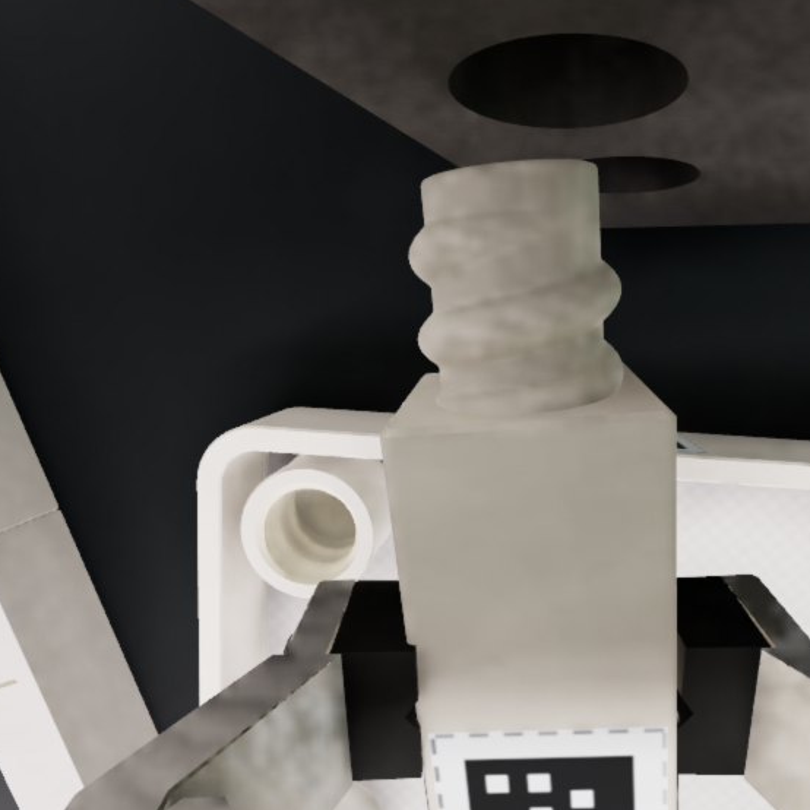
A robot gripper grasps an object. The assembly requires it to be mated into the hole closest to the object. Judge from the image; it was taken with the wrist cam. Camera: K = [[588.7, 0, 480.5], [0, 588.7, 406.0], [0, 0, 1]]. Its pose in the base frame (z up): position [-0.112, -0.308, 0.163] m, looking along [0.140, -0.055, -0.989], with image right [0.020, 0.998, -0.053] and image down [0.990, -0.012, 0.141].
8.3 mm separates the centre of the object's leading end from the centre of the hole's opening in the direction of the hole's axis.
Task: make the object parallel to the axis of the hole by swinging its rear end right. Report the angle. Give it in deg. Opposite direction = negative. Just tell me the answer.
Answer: -6.3
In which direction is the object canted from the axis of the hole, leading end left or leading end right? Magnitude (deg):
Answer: Left, 6.3 degrees
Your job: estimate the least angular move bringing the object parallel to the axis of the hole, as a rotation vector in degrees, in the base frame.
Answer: [0, -7, -6]
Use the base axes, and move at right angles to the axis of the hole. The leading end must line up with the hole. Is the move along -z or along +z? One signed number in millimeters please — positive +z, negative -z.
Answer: +2
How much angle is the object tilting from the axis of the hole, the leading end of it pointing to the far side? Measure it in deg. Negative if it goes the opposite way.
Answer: -6.7
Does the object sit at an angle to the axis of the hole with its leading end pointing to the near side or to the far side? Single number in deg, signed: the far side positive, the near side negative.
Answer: -6.7
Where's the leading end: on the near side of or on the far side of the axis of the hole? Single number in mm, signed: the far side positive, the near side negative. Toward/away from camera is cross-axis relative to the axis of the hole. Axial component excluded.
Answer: +2
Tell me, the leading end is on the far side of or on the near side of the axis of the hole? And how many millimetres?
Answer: Far side, 2 mm
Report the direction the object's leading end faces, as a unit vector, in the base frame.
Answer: [-0.99, -0.06, 0.11]
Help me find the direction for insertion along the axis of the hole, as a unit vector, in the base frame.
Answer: [-1.00, 0.06, 0.00]
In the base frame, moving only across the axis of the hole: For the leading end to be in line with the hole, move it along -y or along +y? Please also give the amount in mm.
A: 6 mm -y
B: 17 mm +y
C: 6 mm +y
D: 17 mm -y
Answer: C
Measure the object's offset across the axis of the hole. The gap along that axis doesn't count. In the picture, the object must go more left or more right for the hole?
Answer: More right
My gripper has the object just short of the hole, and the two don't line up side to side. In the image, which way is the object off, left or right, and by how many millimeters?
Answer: Left, 6 mm
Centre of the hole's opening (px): [565, 90]
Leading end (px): [508, 173]
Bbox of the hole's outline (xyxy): [448, 33, 688, 128]
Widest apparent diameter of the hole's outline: 240 px
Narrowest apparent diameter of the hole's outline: 95 px
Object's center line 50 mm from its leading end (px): [535, 569]
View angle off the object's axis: 83.1 degrees
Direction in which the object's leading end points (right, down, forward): [-0.08, -0.97, -0.25]
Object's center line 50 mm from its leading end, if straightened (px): [491, 590]
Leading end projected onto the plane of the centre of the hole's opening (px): [511, 96]
